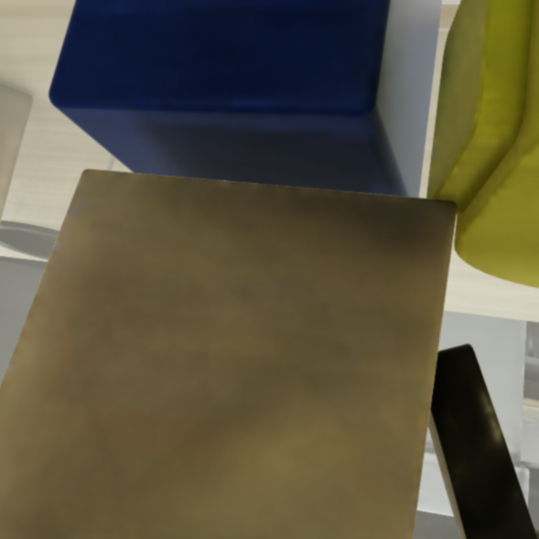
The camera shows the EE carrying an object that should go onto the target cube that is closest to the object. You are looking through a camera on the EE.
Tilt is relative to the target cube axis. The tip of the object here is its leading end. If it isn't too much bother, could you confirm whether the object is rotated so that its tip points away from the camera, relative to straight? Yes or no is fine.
Yes

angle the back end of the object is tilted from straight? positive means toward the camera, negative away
+6°

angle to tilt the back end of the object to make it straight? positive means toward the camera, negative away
-6°

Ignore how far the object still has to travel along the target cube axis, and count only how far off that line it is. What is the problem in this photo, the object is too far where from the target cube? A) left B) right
B

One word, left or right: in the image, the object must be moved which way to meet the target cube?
left

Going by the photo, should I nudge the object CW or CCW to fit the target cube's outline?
Nudge it 9° CCW.

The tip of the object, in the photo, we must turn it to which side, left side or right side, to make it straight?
left
